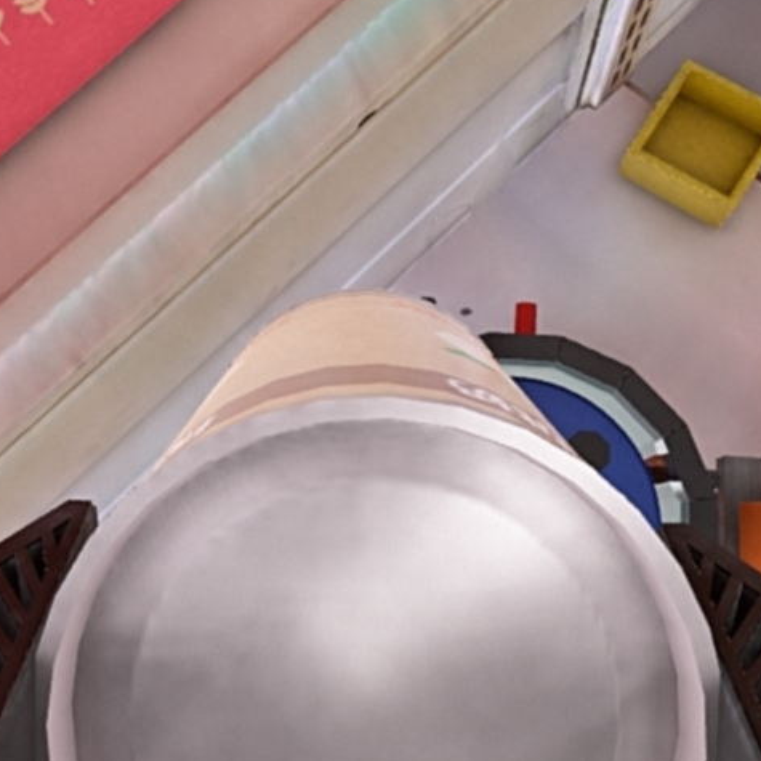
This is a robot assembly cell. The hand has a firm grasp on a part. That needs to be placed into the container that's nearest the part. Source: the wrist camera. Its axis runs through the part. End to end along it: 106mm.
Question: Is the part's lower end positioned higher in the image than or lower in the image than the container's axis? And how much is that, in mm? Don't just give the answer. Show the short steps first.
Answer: Leading end at (364, 441), container at (519, 521)
Gap along the axis ≈ 12.0 mm
Pushed straight in, it lands at (369, 447)
Its miss has a component of 75.2 px toward the top of the picture
Scale that way ≈ 4.95 px/mm
Offset = 75.2 / 4.95 = 15.2 mm
Answer: Higher, 15.2 mm
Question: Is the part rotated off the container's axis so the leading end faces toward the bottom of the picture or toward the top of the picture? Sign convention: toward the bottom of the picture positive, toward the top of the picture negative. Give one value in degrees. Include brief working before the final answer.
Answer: Leading end at (364, 441)
50 mm back along its center line: (367, 526)
If it were straight, that would be at (332, 407)
The difference has a component of 117.5 px toward the bottom of the picture
At about 6.9 px/mm, that's 117.5 / 6.9 = 17.0 mm
Its back end leans asin(17.0 / 50) = 20° that way, so its leading end points toward the top of the picture
Answer: -20
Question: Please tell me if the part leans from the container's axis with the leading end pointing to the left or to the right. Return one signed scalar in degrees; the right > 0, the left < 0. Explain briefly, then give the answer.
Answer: Leading end at (364, 441)
50 mm back along its center line: (367, 526)
If it were straight, that would be at (332, 407)
The difference has a component of 31.4 px to the right
At about 6.76 px/mm, that's 31.4 / 6.76 = 4.6 mm
Its back end leans asin(4.6 / 50) = 5° that way, so its leading end points to the left
Answer: -5
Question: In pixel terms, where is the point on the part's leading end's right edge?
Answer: (519, 435)
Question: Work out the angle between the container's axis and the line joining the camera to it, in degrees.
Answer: 4°
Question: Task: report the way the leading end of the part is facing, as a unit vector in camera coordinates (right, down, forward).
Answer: [0.02, -0.09, 1.00]
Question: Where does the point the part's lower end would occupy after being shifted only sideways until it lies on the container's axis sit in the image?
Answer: (522, 519)
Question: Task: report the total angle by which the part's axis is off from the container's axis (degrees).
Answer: 21°
